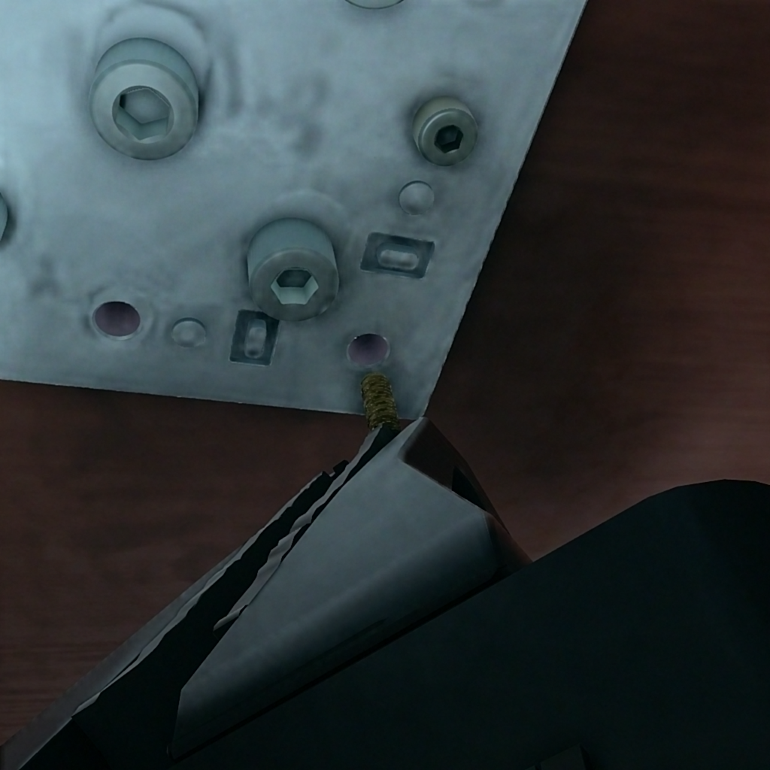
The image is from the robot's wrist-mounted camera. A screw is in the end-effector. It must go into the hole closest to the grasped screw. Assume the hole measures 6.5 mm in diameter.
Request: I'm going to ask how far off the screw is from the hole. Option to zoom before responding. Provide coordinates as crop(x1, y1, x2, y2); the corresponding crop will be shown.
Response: crop(290, 280, 450, 440)
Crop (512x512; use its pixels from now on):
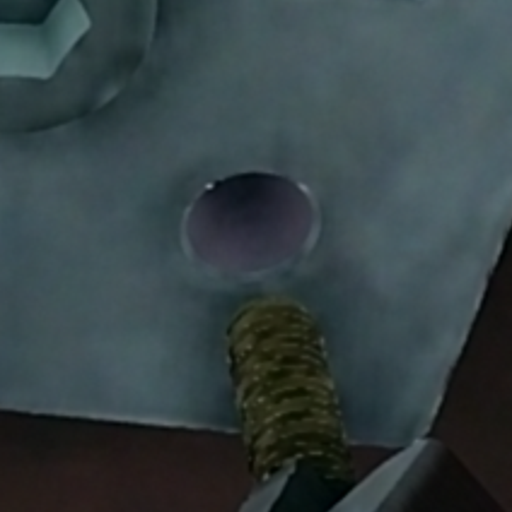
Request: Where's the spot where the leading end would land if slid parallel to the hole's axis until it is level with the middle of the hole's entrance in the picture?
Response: (261, 285)
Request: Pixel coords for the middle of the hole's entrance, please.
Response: (250, 226)
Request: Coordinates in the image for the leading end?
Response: (270, 321)
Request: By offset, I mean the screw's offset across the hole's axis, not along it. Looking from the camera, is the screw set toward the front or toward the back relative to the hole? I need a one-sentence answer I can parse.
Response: It is set toward the back.
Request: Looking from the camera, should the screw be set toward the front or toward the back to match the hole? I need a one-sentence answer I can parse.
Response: It should be set toward the front.
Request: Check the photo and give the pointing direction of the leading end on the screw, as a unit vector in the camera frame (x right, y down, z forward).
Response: [-0.15, -0.63, 0.76]
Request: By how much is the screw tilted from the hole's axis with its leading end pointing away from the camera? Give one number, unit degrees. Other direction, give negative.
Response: 1
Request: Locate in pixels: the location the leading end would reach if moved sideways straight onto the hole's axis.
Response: (259, 263)
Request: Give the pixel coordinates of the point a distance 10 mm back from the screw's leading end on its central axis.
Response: (298, 452)
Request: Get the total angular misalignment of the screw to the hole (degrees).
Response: 1°
